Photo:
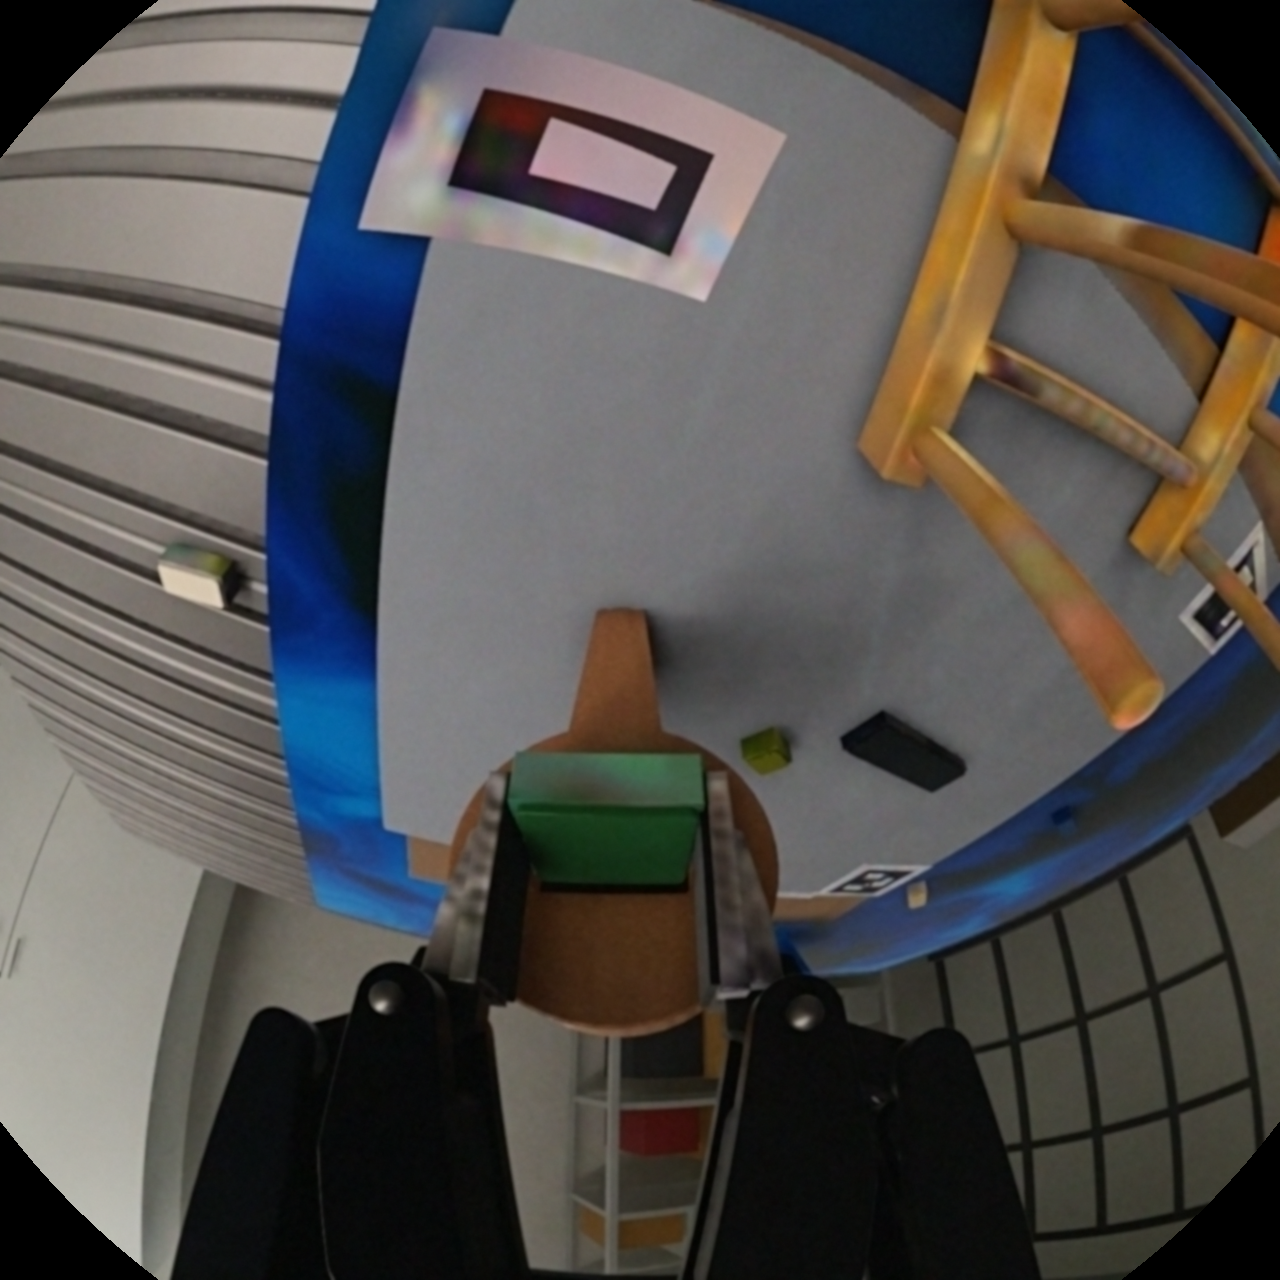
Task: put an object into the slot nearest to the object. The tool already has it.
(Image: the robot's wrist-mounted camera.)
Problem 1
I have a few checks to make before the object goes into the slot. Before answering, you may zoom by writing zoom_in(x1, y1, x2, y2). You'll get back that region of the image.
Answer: zoom_in(470, 660, 820, 1010)
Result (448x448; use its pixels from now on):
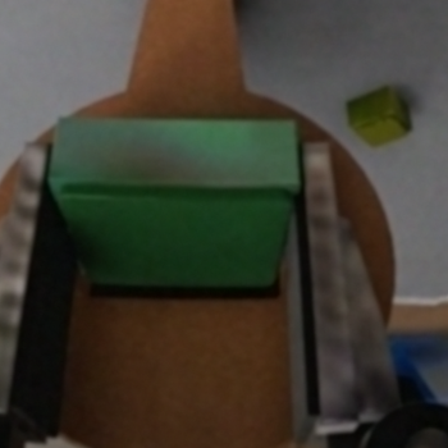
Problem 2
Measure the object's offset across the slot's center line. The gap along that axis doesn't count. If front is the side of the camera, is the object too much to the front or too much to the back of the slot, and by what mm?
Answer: Too much to the front, 1.9 mm.
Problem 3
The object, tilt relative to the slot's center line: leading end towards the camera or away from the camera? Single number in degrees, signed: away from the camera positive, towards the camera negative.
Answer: -2
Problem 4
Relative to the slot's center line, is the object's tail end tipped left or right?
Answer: Right
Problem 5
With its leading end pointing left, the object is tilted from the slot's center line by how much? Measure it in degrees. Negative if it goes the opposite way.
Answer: 3
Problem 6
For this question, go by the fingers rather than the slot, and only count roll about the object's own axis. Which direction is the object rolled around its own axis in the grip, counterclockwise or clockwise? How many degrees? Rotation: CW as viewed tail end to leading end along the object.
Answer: Counterclockwise, 1 degree
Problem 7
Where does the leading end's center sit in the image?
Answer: (180, 257)
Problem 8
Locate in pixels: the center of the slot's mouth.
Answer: (178, 256)
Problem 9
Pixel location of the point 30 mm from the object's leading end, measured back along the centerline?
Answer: (175, 163)
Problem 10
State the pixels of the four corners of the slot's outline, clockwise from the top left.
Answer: (79, 213), (282, 214), (286, 298), (70, 295)
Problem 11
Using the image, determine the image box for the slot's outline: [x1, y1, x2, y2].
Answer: [70, 213, 286, 298]
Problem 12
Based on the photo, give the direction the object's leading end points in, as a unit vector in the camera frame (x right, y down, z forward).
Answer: [-0.02, 0.73, 0.68]
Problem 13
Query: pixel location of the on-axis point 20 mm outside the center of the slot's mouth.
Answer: (168, 208)
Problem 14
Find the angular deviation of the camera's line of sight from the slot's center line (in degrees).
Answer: 22 degrees
